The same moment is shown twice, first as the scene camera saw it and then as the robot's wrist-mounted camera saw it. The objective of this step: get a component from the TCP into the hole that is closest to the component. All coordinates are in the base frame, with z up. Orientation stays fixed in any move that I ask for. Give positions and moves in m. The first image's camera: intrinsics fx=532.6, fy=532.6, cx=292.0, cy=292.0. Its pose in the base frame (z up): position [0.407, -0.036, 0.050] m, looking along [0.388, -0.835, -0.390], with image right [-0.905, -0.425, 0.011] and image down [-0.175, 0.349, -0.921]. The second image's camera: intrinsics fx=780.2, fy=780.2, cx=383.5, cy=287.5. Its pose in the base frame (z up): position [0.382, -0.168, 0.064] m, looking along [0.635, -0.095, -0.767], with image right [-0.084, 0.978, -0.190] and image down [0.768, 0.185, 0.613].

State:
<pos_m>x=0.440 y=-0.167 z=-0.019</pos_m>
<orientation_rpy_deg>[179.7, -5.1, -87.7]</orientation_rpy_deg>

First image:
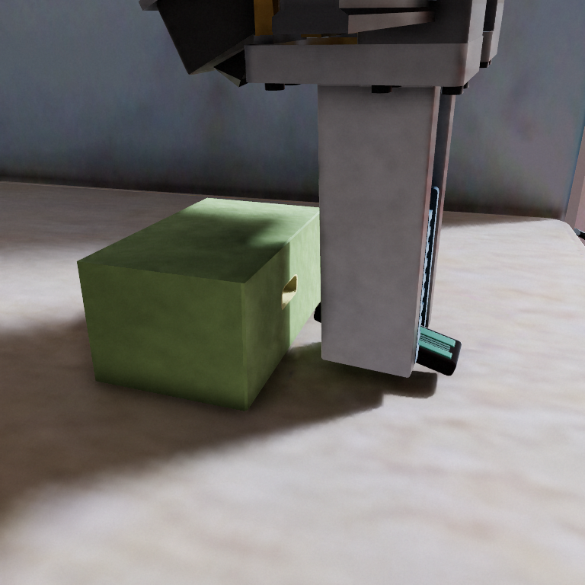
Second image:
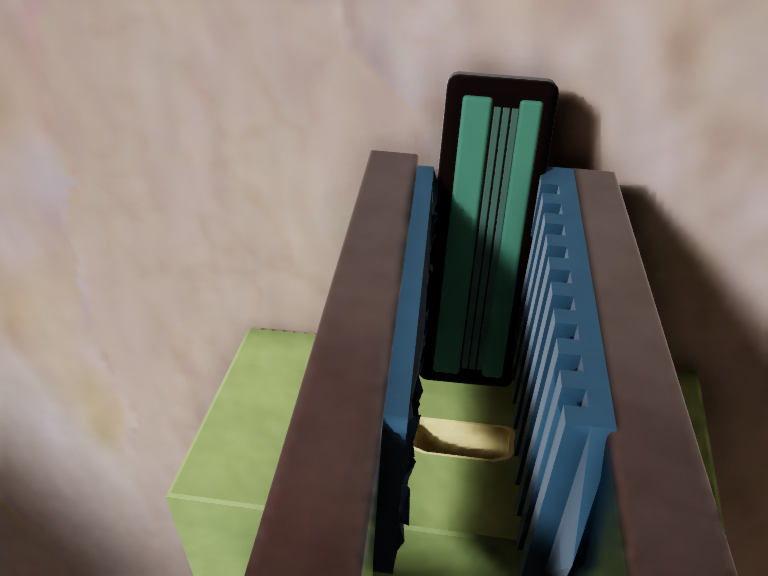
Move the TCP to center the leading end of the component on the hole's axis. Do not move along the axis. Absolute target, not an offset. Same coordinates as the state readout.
x=0.440 y=-0.167 z=-0.016
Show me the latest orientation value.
[179.7, -5.1, -87.7]
